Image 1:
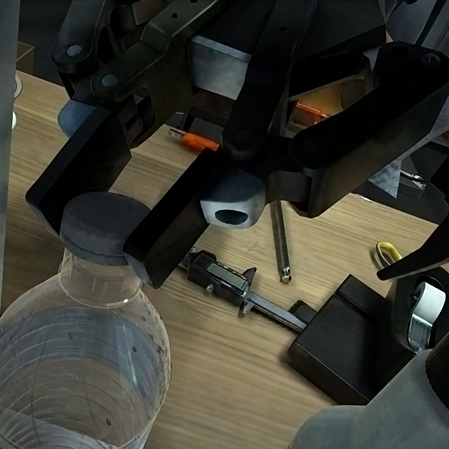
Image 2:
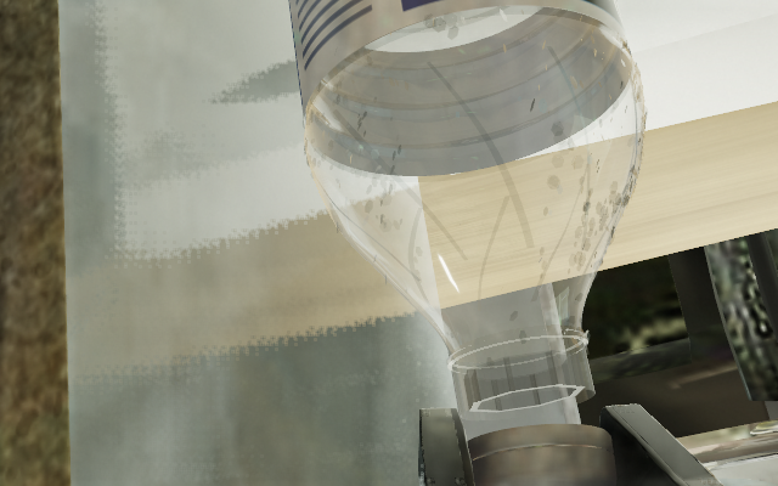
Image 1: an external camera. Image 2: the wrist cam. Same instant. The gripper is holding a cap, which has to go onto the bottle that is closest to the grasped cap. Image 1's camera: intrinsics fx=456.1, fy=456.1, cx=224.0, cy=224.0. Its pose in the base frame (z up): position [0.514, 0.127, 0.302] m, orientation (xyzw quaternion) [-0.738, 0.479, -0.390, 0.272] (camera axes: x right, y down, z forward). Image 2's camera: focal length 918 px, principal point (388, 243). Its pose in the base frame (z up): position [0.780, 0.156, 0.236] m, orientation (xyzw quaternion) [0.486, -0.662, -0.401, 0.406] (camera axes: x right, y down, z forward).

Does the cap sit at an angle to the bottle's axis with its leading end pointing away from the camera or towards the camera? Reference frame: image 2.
away
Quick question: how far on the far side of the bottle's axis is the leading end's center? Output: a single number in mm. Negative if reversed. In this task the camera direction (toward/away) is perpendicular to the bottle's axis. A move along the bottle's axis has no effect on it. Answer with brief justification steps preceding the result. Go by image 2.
Image 2: leading end at (534, 442), bottle at (526, 399)
Image 1: leading end at (107, 239), bottle at (106, 256)
Let g be the gap along the axis, d the offset away from image 2's camera, and s the offset to the right in image 2
s ≈ -0.1 mm
In image 2 it looks 7.6 mm out along the axis: 0.99 g + 0.17 d = 7.6
In image 1 it looks 4.7 mm out along the axis: 0.75 g - 0.62 d - 0.22 s = 4.7
Solving: g = 7.4 mm, d = 1.4 mm
Answer: 1.4
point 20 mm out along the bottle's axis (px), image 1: (118, 203)
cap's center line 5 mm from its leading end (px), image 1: (110, 225)
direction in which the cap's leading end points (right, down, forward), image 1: [-0.27, 0.85, 0.46]
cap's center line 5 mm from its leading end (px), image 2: (538, 471)
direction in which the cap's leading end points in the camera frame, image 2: [-0.06, -0.90, 0.43]
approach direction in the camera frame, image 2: [-0.15, -0.93, 0.35]
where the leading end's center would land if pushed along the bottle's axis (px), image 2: (526, 400)
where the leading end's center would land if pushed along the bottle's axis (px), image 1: (103, 258)
